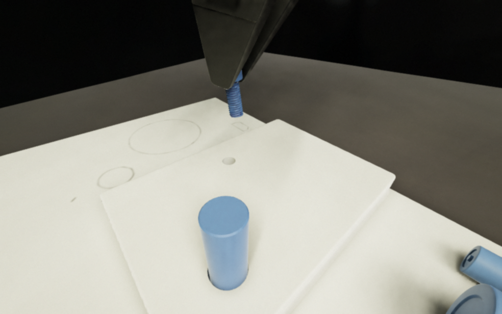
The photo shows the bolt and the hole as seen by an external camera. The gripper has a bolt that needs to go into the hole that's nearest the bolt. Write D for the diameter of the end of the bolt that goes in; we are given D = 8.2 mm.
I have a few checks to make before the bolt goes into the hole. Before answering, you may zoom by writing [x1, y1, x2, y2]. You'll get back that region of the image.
[160, 80, 270, 190]
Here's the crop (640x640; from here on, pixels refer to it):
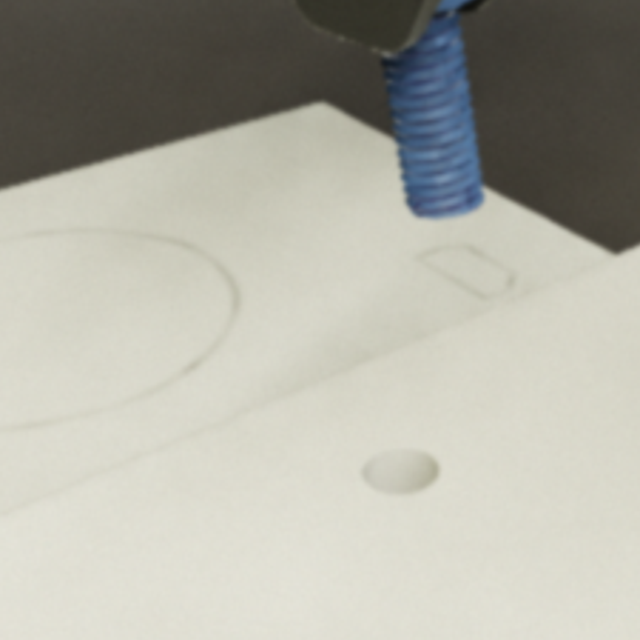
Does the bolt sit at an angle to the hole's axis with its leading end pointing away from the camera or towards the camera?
towards
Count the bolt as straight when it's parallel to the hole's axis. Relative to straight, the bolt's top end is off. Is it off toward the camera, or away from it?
away
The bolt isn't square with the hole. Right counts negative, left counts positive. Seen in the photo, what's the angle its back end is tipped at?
7°
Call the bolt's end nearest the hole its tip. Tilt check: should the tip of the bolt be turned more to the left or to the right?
left
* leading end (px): (445, 203)
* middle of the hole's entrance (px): (400, 469)
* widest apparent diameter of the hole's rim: 76 px
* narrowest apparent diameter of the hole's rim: 46 px
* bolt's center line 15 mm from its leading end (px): (422, 56)
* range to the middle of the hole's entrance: 14.7 cm
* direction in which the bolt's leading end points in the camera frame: [0.11, 0.83, 0.55]
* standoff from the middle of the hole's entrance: 0.0342 m
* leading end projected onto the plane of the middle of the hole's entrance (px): (451, 466)
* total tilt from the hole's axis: 8°
